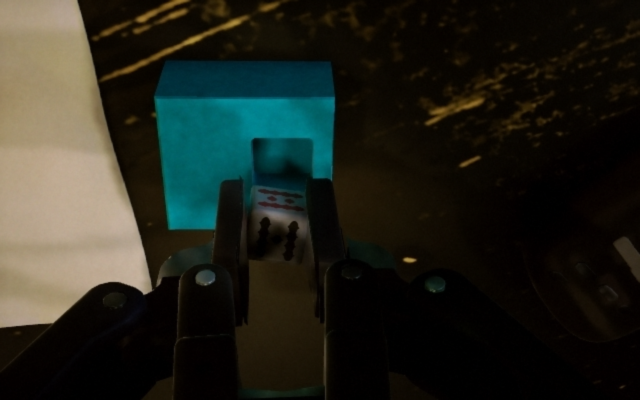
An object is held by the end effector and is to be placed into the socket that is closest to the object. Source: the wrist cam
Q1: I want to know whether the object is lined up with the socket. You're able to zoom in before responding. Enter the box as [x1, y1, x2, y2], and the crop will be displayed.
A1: [190, 100, 350, 260]
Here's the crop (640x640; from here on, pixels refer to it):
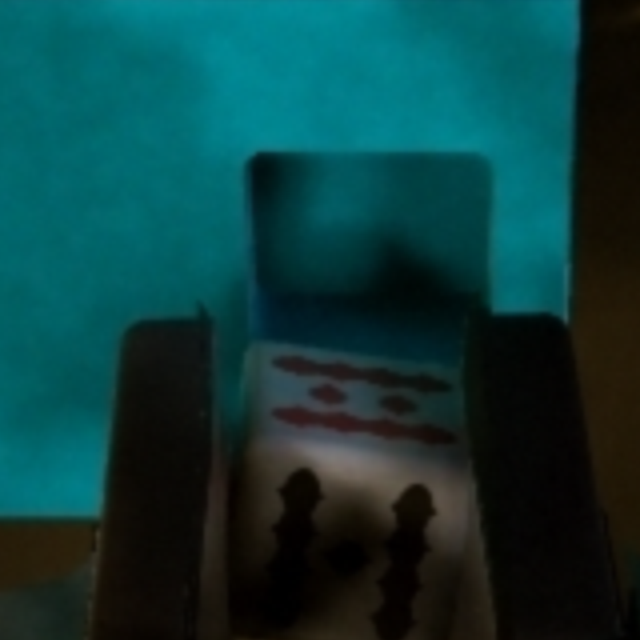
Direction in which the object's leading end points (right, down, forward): [-0.06, -0.47, 0.88]
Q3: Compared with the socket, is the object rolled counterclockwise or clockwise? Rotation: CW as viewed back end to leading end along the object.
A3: Clockwise
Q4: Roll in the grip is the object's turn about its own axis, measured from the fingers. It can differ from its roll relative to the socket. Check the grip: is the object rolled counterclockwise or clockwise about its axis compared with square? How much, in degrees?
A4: Clockwise, 11°
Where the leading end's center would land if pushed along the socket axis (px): x=345, y=368
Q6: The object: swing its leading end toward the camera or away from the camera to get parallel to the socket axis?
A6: Toward
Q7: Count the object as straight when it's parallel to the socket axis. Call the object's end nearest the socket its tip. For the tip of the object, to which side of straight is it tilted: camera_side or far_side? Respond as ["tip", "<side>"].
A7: ["tip", "far_side"]
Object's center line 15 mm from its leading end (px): x=344, y=553
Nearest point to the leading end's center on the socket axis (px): x=368, y=334
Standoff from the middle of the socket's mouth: 10.0 mm
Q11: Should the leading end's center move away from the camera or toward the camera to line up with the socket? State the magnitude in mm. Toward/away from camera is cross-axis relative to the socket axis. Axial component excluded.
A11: Toward, 9.5 mm
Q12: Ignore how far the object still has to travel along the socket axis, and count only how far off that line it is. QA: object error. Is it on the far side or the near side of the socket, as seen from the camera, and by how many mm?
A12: Far side, 9.5 mm
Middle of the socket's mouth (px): x=369, y=259
